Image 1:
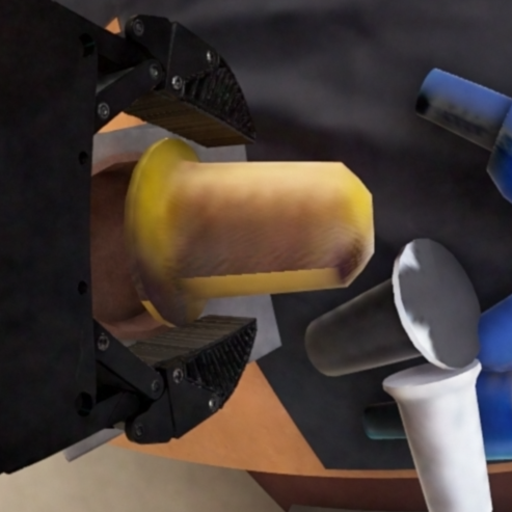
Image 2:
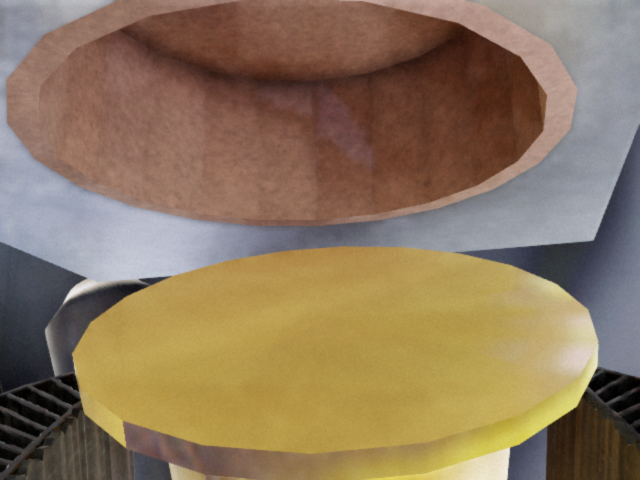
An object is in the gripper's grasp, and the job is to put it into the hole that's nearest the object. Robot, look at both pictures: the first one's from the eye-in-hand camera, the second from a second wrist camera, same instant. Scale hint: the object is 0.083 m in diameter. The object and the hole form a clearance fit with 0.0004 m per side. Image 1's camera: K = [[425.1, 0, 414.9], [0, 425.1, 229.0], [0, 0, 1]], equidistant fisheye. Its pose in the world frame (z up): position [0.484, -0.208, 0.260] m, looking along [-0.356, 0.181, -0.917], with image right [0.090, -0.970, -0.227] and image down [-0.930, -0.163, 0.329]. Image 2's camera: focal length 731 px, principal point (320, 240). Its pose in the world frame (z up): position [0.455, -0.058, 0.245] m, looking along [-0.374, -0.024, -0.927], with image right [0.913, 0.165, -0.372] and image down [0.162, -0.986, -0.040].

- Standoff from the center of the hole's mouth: 29.6 mm
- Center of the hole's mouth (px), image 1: (139, 245)
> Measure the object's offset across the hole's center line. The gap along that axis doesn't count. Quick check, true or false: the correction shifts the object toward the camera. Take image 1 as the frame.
True
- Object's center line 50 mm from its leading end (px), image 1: (278, 227)
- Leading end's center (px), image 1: (174, 232)
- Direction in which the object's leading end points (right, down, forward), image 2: [-0.06, -0.96, -0.27]
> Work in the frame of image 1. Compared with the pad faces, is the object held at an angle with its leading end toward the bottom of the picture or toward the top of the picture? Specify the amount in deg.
Down, 2 deg
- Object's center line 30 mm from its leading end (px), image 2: (340, 472)
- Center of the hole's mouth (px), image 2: (294, 144)
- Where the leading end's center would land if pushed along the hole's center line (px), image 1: (147, 234)
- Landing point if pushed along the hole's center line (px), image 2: (328, 154)
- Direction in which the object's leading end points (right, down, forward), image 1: [-1.00, 0.05, -0.07]
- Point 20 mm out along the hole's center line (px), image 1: (156, 245)
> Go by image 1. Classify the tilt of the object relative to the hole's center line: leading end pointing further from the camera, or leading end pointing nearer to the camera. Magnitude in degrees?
Nearer, 32 deg
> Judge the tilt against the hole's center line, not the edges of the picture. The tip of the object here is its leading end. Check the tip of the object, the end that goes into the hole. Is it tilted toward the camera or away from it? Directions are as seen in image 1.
Toward the camera
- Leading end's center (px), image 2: (332, 316)
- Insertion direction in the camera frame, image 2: [-0.02, -0.96, 0.29]
